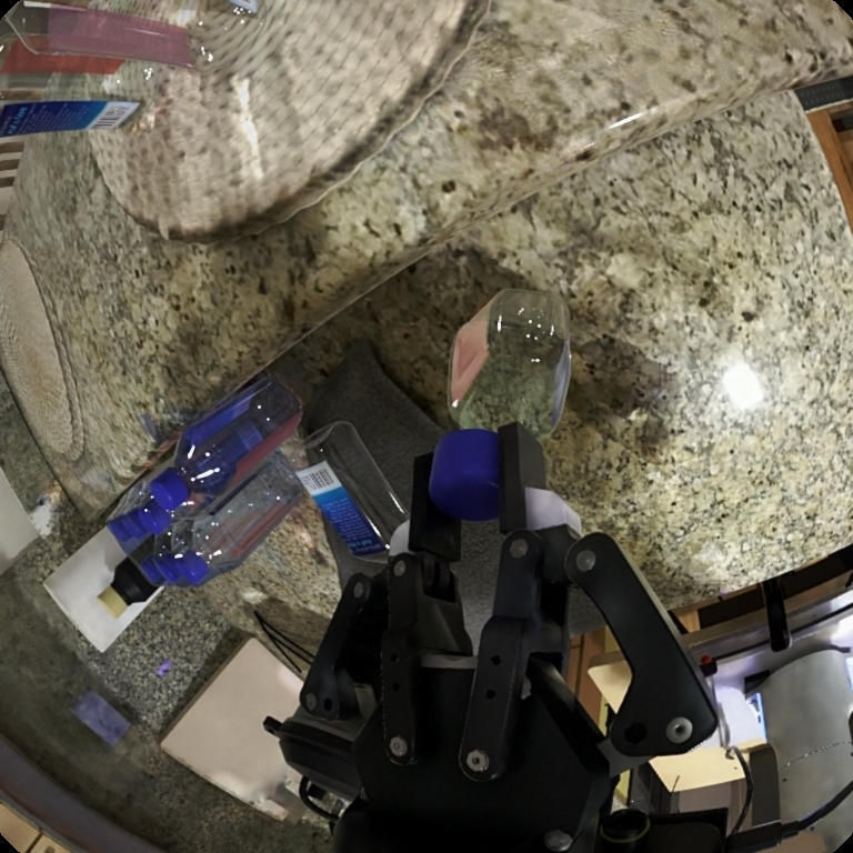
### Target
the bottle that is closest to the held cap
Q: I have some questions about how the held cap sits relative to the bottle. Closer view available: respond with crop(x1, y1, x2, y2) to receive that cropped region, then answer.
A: crop(360, 360, 540, 540)
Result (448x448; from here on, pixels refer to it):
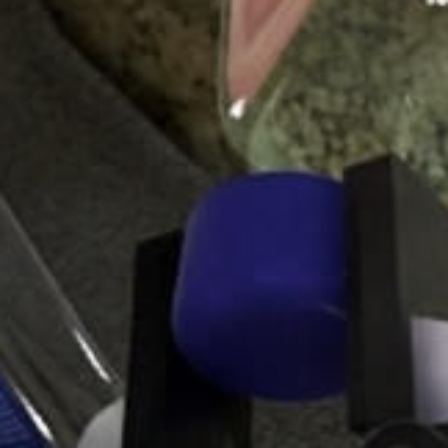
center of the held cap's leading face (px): (294, 241)
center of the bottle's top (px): (323, 163)
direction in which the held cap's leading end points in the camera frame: [0.17, -0.73, 0.66]
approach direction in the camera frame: [0.32, -0.45, 0.83]
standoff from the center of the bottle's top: 21.6 mm
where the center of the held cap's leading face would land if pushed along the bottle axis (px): (322, 173)
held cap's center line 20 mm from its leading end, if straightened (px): (260, 321)
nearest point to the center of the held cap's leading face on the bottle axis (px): (295, 230)

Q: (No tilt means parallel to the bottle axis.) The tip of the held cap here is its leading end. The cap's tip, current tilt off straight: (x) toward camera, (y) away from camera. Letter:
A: x

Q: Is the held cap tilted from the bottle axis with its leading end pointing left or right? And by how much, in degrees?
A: left, 13 degrees

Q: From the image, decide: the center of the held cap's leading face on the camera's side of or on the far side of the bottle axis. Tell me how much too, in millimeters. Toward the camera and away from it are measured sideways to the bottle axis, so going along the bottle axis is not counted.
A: far side, 1.9 mm

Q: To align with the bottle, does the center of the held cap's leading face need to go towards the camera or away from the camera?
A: towards
